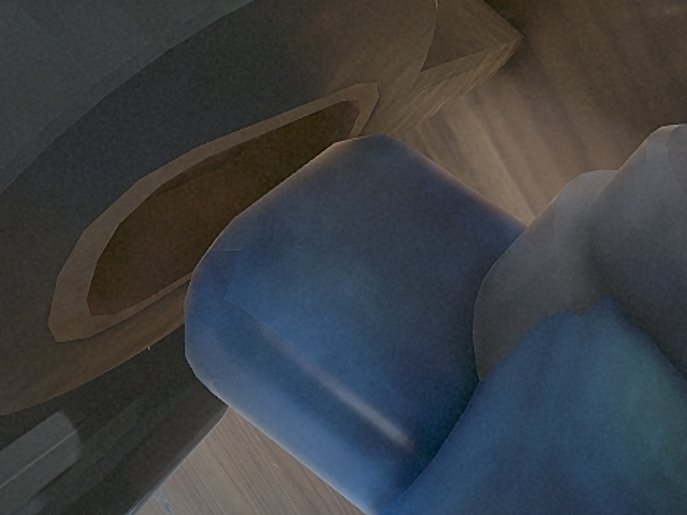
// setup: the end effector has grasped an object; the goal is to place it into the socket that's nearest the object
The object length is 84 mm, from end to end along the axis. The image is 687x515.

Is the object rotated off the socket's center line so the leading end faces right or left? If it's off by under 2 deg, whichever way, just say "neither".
Left
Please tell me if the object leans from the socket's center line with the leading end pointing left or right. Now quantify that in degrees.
Left, 9 deg
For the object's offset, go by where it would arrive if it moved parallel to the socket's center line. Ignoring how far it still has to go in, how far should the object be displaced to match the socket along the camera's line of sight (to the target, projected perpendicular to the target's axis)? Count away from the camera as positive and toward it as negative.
+2.9 mm
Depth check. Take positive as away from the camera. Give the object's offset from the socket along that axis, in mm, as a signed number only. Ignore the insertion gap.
-2.9
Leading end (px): (266, 211)
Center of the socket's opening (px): (245, 199)
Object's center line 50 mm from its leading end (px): (647, 490)
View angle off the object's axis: 74 deg
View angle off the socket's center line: 72 deg
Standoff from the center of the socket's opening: 3.7 mm
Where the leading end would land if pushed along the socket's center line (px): (244, 189)
